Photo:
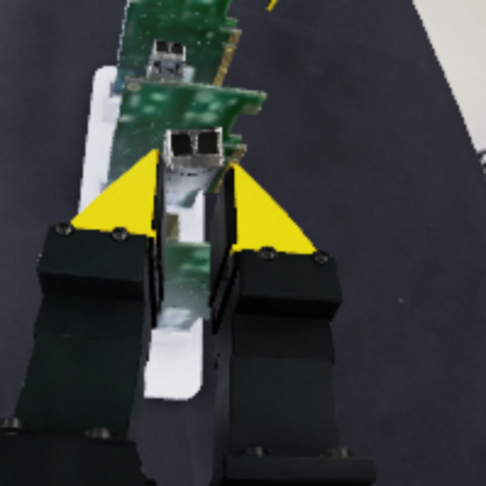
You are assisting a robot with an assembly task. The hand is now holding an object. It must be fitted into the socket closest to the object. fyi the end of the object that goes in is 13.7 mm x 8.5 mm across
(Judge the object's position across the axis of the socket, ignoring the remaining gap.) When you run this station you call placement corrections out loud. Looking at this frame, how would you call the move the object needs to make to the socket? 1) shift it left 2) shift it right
1
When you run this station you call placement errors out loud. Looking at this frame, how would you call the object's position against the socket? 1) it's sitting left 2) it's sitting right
2
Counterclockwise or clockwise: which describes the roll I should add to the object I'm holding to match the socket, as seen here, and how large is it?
Clockwise, 7.4°.
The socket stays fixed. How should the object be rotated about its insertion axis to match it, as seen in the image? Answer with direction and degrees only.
clockwise 7.4 degrees
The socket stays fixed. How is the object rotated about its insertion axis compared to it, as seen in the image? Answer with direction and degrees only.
counterclockwise 7.4 degrees
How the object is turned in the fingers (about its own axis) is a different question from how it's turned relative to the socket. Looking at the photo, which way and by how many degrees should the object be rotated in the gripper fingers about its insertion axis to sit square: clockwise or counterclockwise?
clockwise, 9.9°
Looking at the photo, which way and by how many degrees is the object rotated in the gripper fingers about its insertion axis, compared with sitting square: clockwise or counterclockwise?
counterclockwise, 9.9°
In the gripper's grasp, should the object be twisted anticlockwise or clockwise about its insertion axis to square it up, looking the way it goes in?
Clockwise
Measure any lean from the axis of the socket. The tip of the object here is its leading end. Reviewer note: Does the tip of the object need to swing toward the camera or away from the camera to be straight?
The tip needs to swing 20.1° toward the camera.
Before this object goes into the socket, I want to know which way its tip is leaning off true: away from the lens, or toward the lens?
Away from the lens
